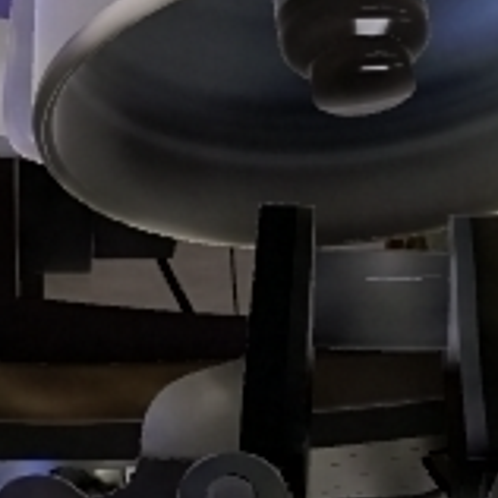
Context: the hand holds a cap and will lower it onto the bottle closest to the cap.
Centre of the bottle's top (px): (364, 91)
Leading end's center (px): (382, 254)
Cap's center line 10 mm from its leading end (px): (381, 324)
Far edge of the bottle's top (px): (368, 114)
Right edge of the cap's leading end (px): (458, 255)
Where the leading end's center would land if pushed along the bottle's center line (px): (354, 92)
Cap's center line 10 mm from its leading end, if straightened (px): (394, 321)
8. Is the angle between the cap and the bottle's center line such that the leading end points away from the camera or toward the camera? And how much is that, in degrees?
Toward, 14°
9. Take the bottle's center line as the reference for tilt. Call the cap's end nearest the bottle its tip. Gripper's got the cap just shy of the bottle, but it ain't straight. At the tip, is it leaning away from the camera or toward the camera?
Toward
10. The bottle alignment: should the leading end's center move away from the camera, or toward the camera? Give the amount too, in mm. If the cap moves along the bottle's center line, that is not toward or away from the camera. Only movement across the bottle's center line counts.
Away, 0.5 mm
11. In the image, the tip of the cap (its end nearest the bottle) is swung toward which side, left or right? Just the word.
right
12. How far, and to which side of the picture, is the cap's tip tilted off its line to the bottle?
11° to the right
